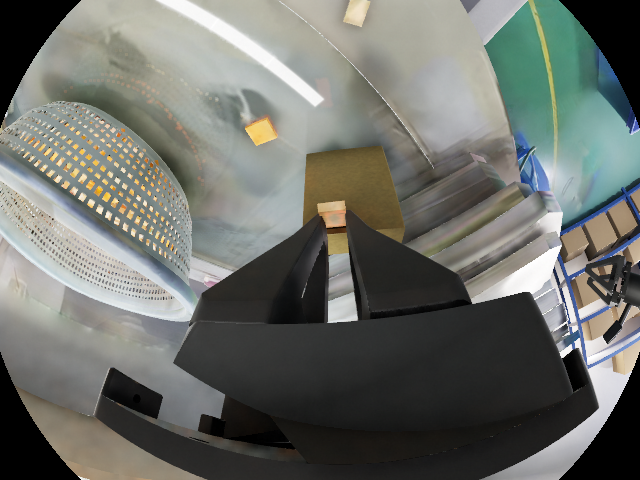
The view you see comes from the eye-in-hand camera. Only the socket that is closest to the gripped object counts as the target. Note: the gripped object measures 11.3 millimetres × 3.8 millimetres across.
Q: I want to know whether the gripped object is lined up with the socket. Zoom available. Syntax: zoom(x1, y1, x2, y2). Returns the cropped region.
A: zoom(280, 150, 380, 250)
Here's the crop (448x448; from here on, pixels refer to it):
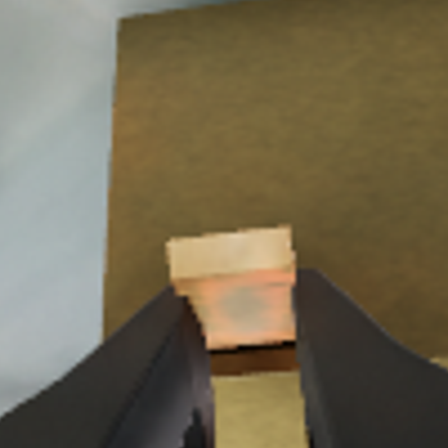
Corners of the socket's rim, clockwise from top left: [192, 306], [315, 293], [320, 345], [193, 357]
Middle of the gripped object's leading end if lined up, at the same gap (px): [252, 312]

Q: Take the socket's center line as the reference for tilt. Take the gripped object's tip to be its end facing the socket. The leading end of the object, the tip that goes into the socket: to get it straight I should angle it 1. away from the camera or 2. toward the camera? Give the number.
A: 2

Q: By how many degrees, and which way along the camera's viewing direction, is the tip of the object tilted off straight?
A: 21° away from the camera

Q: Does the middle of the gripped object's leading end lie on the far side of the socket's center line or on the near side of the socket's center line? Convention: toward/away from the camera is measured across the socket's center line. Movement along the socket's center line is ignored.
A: Near side

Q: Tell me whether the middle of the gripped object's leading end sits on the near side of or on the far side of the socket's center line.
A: Near side

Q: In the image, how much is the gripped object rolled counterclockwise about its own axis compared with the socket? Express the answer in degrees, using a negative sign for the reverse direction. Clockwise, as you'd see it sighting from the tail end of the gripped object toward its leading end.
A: 1
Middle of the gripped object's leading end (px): [253, 328]

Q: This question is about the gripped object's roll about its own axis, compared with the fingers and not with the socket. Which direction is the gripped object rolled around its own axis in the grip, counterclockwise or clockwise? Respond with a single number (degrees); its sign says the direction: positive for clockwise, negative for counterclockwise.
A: 0
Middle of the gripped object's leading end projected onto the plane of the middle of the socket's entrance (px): [256, 341]
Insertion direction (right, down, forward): [0.17, 0.51, 0.84]
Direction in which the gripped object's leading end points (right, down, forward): [0.15, 0.18, 0.97]
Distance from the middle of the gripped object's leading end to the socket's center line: 2.3 mm
